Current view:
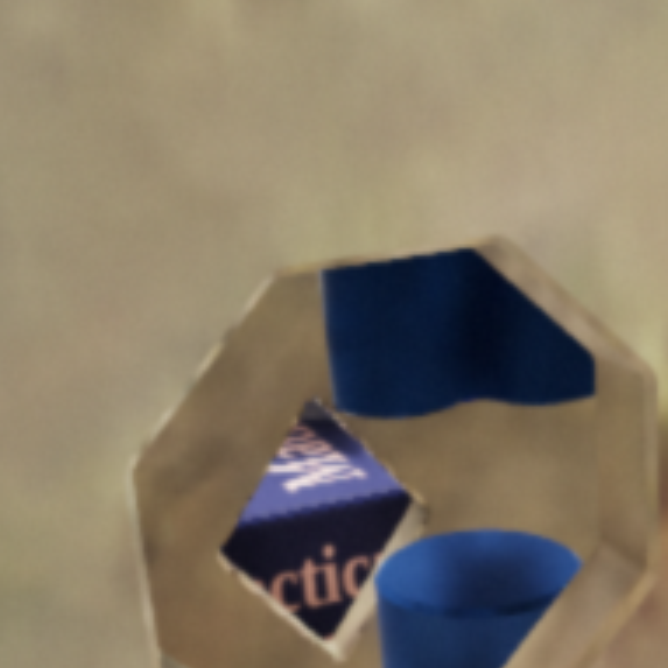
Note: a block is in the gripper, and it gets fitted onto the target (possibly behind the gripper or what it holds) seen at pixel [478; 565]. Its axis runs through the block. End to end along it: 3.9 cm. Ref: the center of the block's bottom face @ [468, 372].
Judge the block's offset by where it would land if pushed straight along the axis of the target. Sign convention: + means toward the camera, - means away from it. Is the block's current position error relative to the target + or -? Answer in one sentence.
The error is -.
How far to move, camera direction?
6 mm toward the camera.
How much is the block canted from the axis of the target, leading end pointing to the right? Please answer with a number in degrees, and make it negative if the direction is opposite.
+1
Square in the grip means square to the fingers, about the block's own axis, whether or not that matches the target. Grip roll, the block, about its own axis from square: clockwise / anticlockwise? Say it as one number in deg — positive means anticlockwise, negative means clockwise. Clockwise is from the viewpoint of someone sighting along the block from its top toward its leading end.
+3
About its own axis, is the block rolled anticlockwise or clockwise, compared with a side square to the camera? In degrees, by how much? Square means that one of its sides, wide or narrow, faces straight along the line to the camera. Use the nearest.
3° anticlockwise
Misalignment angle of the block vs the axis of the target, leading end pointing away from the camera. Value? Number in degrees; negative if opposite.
+1
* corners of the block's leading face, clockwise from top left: [338, 351], [583, 328], [629, 399], [330, 426]
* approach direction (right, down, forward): [0.09, 0.94, 0.32]
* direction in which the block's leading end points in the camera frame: [0.11, 0.94, 0.33]
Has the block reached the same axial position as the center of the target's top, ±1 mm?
no
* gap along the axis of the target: 26 mm
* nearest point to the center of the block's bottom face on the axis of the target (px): [467, 384]
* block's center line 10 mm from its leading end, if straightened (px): [464, 300]
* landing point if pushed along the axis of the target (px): [478, 549]
